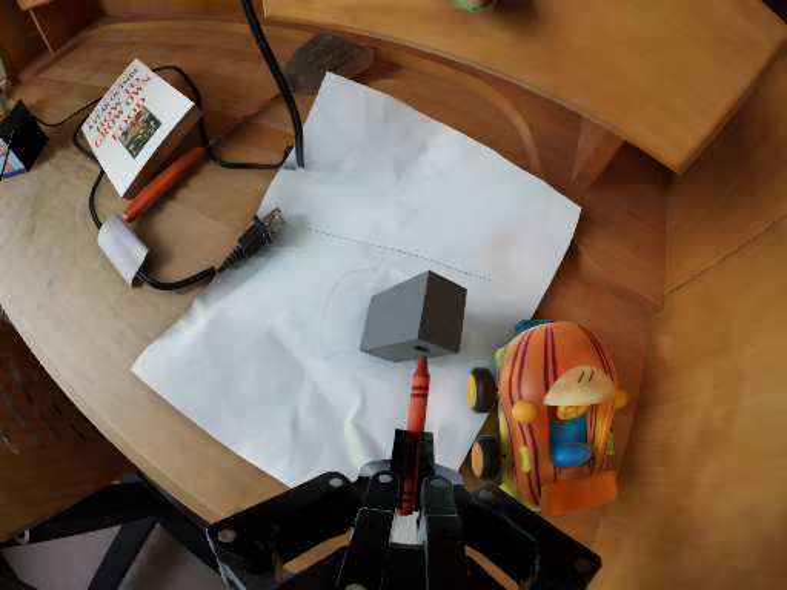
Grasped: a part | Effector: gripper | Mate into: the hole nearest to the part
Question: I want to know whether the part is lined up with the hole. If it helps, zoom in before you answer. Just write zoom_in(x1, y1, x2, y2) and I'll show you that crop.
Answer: zoom_in(350, 300, 510, 460)
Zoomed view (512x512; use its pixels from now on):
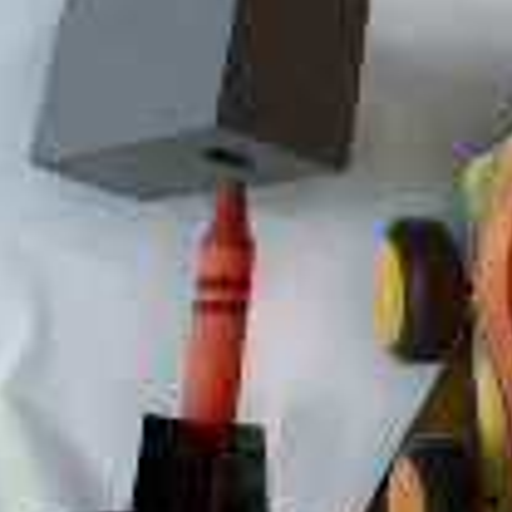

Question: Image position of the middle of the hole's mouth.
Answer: [234, 159]

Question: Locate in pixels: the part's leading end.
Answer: [235, 179]

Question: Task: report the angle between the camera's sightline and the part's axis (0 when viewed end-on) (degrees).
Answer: 78°

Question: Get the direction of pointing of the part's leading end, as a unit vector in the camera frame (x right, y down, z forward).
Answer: [0.12, -0.93, 0.35]

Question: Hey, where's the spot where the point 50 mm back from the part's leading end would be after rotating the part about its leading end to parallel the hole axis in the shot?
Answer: [181, 475]

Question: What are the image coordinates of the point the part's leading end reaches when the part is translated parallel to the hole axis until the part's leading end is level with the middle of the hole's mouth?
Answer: [236, 172]

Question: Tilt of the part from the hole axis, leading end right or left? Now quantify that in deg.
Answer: left, 4°

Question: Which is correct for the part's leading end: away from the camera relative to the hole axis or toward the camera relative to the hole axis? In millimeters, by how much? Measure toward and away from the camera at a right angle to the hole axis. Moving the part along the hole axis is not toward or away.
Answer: Unclear from this view: somewhere between 6 mm away and 19 mm away. I'd look again from closer, or from another side.

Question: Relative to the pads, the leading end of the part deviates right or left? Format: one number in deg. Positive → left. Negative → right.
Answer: -1
